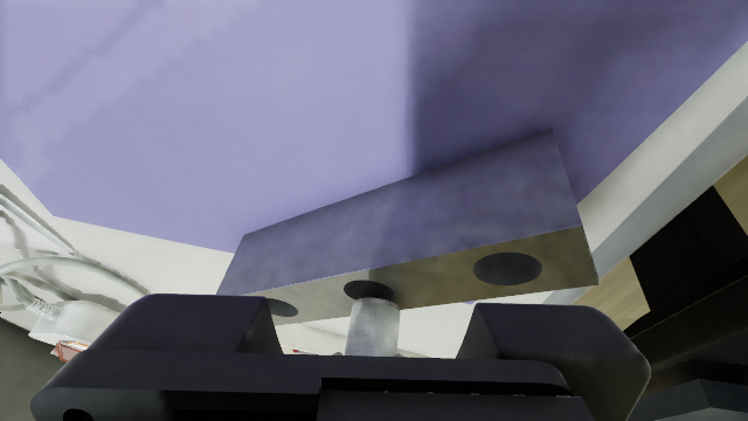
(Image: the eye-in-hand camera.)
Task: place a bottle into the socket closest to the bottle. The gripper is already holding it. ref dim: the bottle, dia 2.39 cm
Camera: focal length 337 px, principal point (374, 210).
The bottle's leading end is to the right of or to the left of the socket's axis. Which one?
Right
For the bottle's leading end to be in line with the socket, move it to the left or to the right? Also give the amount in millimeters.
4.7 mm left
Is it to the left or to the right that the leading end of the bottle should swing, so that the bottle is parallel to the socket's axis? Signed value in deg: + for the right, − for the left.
1
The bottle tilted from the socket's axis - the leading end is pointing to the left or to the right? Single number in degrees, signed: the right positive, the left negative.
-1
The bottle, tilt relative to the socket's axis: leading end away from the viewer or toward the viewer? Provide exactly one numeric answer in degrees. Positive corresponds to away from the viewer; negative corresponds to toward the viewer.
-6
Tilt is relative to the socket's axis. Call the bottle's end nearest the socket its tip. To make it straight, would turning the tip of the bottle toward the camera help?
No
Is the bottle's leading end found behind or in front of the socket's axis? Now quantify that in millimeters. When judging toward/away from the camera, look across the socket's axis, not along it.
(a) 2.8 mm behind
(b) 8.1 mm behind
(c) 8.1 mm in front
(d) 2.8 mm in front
b
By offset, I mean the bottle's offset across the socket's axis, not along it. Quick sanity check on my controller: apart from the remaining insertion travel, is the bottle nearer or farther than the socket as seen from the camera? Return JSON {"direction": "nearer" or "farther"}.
{"direction": "farther"}
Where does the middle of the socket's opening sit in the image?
(369, 292)
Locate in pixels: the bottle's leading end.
(376, 304)
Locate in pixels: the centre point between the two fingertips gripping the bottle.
(366, 360)
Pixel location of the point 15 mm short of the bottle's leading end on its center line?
(372, 335)
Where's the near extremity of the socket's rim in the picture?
(370, 280)
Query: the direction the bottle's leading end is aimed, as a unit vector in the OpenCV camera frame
[0.13, -0.83, 0.54]
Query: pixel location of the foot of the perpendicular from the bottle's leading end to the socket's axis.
(368, 296)
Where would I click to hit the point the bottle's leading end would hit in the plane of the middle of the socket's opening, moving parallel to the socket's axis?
(377, 301)
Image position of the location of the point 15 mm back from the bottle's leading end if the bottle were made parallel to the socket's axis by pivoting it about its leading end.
(372, 334)
